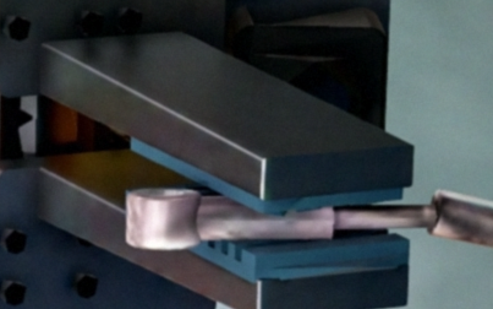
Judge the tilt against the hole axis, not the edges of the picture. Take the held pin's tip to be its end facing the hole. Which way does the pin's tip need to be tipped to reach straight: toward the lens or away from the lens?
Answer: Away from the lens, by 3°.

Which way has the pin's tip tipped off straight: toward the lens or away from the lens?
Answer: Toward the lens, by 3°.

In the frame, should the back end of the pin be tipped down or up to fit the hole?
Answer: up

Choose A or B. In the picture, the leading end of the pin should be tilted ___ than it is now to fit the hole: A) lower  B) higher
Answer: A

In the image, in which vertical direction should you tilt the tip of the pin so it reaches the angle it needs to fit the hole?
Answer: Down

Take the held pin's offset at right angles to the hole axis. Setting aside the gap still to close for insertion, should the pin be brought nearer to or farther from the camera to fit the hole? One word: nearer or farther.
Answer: farther
